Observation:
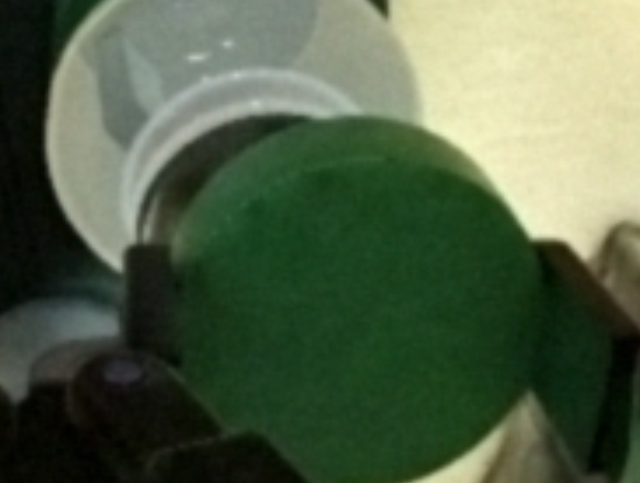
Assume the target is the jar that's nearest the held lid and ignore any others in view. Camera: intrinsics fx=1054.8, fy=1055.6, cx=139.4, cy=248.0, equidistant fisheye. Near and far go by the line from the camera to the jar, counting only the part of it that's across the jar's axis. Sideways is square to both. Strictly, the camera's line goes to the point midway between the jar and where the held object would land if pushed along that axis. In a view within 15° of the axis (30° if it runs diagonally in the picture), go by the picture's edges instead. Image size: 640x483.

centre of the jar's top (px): (269, 238)
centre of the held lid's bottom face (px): (344, 288)
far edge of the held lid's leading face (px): (389, 426)
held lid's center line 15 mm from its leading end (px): (361, 333)
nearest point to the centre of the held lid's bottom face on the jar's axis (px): (287, 296)
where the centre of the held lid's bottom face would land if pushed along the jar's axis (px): (322, 231)
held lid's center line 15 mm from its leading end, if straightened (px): (365, 341)
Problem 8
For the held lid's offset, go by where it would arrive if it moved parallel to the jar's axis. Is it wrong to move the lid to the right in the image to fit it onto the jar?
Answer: Yes
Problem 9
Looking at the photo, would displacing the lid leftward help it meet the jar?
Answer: Yes
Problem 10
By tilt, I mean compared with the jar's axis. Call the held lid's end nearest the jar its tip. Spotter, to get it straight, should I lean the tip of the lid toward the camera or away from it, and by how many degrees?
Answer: Toward the camera, 7°
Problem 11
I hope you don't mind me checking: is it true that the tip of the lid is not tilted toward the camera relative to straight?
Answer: Yes
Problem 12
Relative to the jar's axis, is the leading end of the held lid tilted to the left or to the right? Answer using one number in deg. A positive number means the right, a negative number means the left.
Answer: 1
